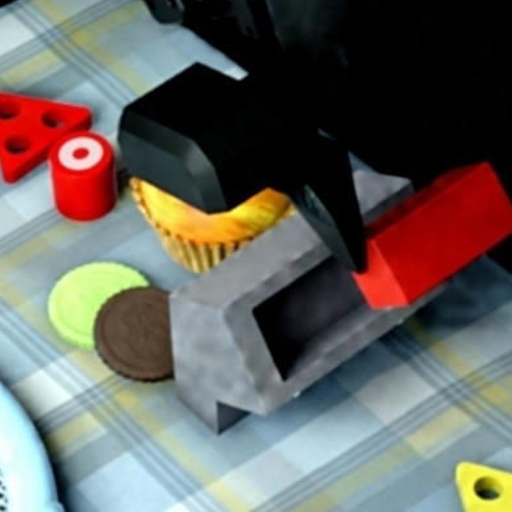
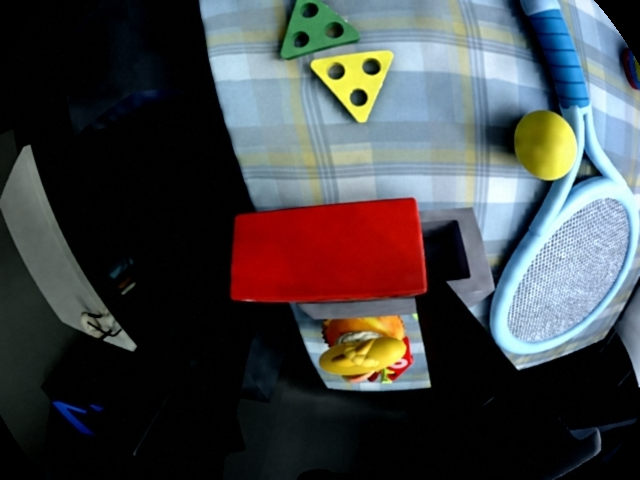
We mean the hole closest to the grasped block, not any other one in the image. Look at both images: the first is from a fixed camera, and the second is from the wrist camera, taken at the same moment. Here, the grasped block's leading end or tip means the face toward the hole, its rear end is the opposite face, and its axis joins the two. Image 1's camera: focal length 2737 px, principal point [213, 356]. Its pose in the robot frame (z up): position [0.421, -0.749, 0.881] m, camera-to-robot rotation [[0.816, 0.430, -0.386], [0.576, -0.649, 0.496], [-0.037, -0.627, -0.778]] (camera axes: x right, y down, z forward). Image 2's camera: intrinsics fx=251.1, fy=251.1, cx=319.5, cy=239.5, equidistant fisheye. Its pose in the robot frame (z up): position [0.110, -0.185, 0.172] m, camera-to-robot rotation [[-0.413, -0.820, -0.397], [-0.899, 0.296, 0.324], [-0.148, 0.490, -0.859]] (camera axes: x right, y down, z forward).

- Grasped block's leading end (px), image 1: [412, 238]
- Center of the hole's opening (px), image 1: [329, 303]
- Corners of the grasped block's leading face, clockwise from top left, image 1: [335, 245], [452, 167], [487, 231], [372, 310]
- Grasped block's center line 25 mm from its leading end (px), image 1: [443, 233]
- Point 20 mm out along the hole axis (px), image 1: [359, 310]
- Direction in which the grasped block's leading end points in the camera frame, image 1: [-0.40, 0.03, 0.92]
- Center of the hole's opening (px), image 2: [404, 252]
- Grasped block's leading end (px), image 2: [334, 265]
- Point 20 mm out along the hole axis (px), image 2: [408, 232]
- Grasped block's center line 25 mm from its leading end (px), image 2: [323, 252]
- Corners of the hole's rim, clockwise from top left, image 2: [341, 229], [457, 219], [471, 278], [341, 289]
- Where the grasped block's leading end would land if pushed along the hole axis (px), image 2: [343, 284]
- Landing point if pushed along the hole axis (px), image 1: [376, 231]

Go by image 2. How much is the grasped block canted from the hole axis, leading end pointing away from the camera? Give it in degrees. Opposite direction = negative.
14

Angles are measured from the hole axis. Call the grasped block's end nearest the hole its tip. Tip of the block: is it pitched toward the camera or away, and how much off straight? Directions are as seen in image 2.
Away, 14°

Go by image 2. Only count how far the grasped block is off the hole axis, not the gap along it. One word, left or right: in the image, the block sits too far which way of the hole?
left

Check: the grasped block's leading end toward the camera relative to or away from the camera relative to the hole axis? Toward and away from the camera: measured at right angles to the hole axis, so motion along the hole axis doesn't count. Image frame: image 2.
Toward

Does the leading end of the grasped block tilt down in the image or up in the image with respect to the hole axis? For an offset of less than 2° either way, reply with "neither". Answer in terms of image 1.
Down
